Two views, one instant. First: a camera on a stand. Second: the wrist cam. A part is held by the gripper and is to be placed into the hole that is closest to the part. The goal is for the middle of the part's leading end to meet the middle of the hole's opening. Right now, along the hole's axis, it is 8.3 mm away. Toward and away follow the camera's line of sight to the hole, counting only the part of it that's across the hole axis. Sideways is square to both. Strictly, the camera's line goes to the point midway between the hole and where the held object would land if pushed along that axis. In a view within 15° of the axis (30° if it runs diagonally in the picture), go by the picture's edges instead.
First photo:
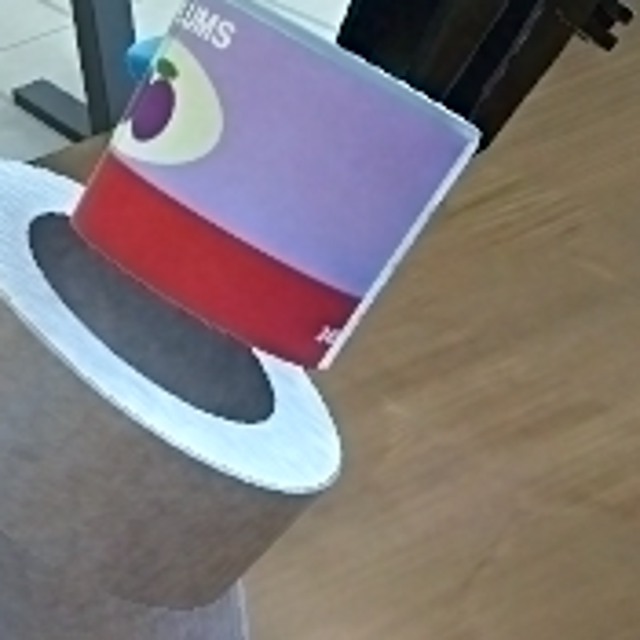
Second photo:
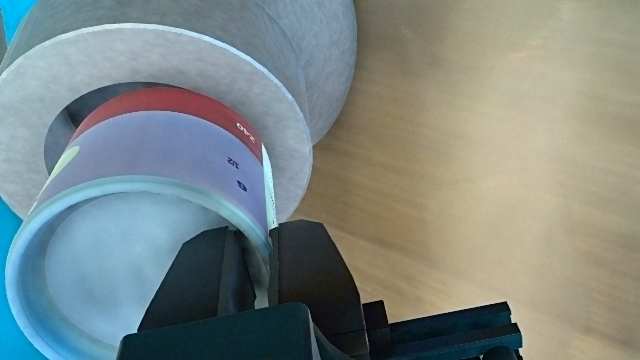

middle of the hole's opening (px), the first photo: (154, 314)
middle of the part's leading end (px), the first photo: (197, 292)
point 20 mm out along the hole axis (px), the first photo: (212, 243)
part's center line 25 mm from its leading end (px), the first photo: (259, 188)
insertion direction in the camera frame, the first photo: [-0.55, 0.68, 0.47]
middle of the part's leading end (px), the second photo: (170, 180)
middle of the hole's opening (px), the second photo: (152, 166)
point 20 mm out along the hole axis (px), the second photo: (146, 210)
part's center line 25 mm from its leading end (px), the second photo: (161, 226)
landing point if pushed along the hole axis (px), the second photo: (172, 162)
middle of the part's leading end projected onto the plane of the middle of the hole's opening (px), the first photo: (174, 320)

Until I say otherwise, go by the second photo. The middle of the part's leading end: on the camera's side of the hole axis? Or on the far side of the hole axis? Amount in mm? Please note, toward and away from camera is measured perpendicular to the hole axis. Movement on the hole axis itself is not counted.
2 mm to the camera's side

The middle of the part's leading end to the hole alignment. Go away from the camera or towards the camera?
away

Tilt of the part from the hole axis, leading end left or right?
right

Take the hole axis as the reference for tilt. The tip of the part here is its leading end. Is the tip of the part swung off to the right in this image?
Yes.

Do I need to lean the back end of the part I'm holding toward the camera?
No.

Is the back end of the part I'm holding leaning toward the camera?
Yes.
